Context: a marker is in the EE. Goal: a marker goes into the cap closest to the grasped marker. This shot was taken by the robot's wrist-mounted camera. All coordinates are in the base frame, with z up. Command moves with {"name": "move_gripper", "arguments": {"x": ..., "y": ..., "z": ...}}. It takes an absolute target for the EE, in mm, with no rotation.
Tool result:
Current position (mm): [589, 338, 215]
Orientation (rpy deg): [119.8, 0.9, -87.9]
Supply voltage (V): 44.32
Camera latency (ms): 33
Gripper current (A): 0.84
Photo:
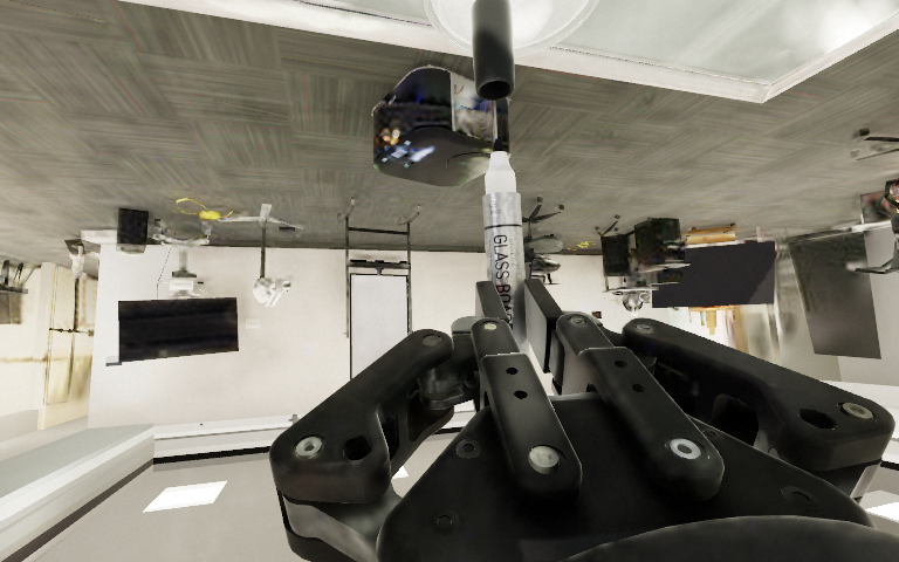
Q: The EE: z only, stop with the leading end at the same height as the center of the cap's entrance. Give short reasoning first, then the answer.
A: Now at [589, 338, 215]
Move by [0, 0, -20]
x: 589 + 0 = 589
y: 338 + 0 = 338
z: 215 - 20 = 195
So: {"name": "move_gripper", "arguments": {"x": 589, "y": 338, "z": 195}}
